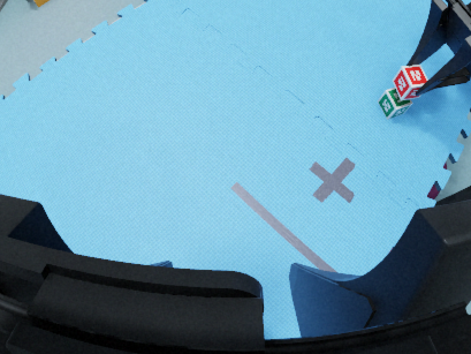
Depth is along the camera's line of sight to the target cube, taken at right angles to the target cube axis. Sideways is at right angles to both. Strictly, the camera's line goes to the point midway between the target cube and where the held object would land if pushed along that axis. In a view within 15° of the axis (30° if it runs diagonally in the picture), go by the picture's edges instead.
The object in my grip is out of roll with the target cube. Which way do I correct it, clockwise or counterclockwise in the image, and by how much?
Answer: Counterclockwise, by 9°.

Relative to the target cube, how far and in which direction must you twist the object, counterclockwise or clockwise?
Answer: Twist it 9° counterclockwise.

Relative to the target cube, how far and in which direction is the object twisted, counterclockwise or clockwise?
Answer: It's twisted 9° clockwise.
